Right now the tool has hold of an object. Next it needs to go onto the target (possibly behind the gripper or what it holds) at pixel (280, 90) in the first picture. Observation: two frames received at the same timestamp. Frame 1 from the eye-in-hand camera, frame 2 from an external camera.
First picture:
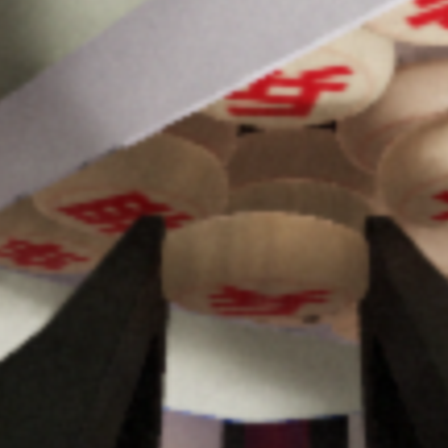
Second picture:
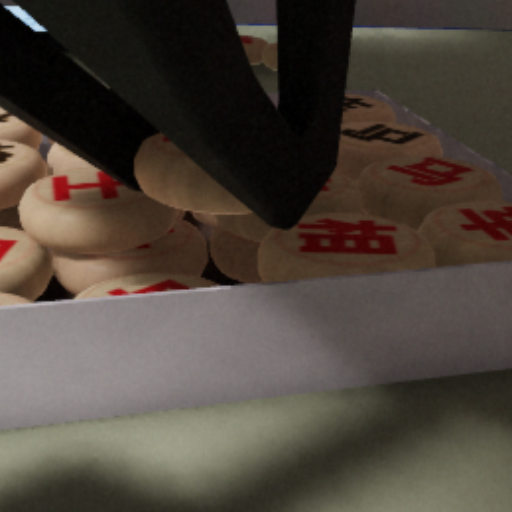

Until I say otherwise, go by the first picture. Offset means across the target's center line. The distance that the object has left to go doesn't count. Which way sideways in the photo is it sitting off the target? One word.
left

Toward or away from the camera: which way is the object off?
Away from the camera

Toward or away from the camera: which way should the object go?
Toward the camera
